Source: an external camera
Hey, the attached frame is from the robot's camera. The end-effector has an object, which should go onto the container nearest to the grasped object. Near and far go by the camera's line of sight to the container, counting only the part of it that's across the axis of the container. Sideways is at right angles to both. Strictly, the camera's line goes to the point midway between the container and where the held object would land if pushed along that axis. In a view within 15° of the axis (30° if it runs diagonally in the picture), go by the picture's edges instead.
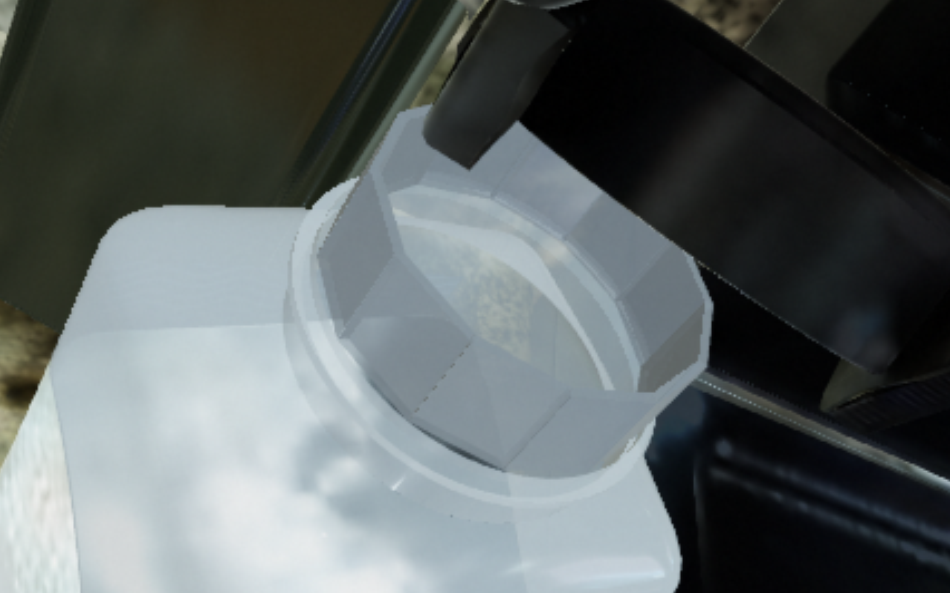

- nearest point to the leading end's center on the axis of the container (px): (612,172)
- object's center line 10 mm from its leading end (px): (744,172)
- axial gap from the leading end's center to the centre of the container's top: 12.9 mm
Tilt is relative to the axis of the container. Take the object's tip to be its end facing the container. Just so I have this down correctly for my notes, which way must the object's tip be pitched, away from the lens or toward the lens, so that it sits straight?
Away
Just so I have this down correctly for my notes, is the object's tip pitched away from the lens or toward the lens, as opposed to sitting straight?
Toward
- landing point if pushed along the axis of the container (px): (637,305)
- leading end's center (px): (695,240)
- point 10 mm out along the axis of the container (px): (599,188)
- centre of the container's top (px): (557,241)
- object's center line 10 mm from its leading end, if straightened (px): (745,185)
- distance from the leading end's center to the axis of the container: 12.9 mm
